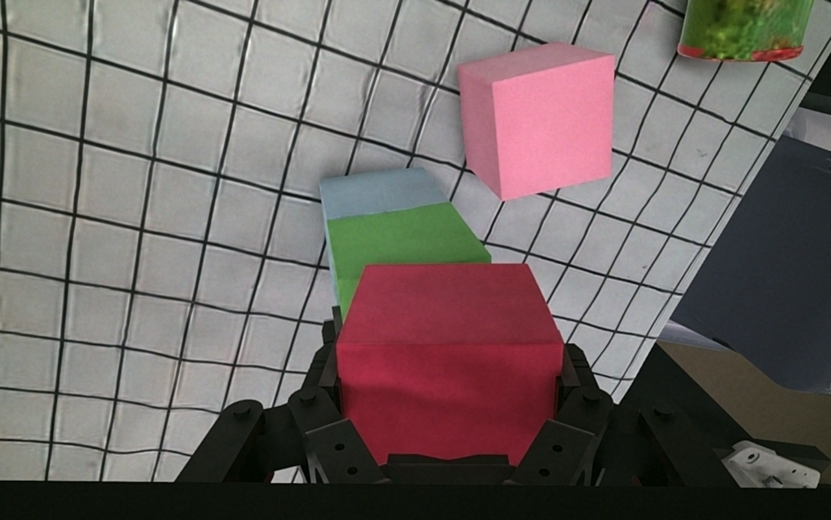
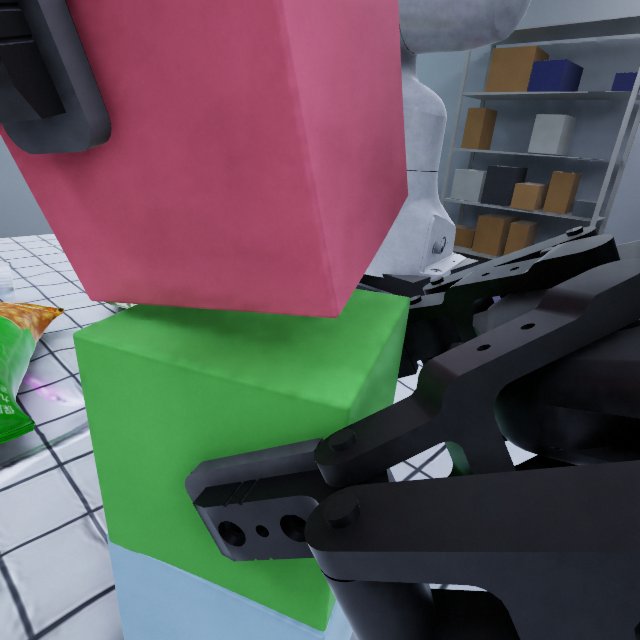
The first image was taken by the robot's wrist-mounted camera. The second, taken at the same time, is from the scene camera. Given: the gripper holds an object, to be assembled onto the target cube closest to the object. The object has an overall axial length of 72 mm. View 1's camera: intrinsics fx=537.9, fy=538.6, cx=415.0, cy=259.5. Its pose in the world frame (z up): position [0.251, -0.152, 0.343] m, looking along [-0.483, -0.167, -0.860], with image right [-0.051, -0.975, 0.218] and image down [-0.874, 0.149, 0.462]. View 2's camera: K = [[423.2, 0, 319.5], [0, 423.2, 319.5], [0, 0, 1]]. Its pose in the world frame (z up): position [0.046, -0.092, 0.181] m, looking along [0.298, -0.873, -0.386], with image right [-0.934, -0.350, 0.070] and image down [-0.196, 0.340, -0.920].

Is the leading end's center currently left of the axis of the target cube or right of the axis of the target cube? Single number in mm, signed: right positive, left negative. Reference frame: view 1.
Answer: 10.1

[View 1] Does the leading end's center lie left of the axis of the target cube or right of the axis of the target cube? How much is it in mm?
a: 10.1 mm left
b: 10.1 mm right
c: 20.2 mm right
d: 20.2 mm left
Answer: b

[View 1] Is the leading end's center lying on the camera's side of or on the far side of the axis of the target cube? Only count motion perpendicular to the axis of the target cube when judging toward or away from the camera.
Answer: Camera's side

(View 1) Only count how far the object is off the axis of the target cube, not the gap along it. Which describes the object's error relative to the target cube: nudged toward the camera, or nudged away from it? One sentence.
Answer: It's nudged toward the camera.

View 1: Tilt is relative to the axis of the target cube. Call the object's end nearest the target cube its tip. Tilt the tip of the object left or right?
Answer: Left

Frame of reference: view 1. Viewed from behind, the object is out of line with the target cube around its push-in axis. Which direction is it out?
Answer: Clockwise

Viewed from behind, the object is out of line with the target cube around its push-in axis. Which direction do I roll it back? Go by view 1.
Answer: Counterclockwise

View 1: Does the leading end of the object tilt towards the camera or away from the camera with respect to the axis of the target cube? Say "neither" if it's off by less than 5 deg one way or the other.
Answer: Away
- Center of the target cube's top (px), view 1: (420,329)
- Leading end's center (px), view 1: (446,336)
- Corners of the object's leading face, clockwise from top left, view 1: (365,263), (528,261), (522,403), (374,402)
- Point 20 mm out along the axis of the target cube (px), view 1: (430,355)
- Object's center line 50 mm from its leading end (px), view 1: (447,400)
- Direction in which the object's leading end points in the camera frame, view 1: [0.05, -0.34, 0.94]
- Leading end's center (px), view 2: (265,244)
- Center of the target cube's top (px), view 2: (270,310)
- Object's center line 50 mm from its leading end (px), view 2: (212,44)
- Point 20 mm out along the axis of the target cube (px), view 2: (271,241)
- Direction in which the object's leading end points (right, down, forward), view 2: [0.18, 0.82, 0.54]
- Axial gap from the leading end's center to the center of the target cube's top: 16.4 mm
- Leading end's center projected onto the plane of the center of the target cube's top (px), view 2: (264,297)
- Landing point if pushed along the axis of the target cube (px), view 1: (437,316)
